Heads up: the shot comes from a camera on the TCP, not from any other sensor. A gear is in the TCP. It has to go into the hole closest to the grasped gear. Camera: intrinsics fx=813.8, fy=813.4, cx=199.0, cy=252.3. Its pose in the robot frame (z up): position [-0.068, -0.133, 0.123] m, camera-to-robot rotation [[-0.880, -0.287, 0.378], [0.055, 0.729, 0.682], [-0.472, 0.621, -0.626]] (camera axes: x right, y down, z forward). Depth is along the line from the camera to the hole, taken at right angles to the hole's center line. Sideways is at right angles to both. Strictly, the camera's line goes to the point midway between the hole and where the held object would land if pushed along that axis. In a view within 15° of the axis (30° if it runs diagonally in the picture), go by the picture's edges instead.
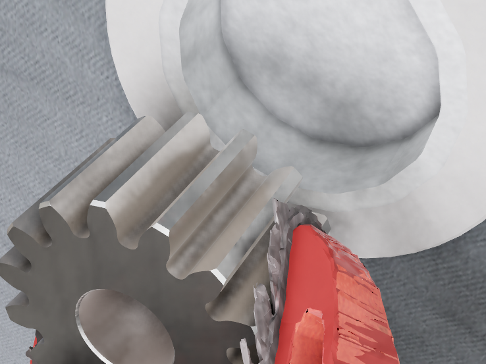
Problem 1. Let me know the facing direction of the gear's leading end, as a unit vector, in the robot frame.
[0.02, 0.10, -0.99]

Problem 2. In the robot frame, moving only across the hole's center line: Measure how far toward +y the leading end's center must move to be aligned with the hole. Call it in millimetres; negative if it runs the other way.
-17.1

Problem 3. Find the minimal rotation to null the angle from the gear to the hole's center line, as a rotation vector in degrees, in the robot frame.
[-6, 1, 0]

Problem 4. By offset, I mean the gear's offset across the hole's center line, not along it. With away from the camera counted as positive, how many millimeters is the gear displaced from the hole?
17.7 mm

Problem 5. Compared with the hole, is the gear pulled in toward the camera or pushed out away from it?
Pushed out

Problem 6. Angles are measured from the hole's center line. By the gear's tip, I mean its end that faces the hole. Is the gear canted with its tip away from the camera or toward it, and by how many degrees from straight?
Tip away from the camera, 6°

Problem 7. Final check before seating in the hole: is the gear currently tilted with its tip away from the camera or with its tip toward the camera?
It is tilted with its tip 6° away from the camera.

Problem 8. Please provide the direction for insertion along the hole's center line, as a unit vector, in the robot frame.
[0.00, 0.00, -1.00]

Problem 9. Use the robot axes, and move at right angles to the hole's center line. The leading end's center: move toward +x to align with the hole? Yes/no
No

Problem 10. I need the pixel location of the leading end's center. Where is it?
(208, 233)

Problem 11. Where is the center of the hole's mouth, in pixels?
(301, 78)

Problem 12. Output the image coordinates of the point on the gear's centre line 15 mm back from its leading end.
(161, 289)

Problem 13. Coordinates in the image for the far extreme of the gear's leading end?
(153, 300)

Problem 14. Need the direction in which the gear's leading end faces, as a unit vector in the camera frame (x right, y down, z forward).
[0.45, -0.55, 0.70]

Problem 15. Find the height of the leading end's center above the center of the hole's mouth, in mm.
22.0

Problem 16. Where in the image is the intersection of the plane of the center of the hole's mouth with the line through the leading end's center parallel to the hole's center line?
(266, 157)

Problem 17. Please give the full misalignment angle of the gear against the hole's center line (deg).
6
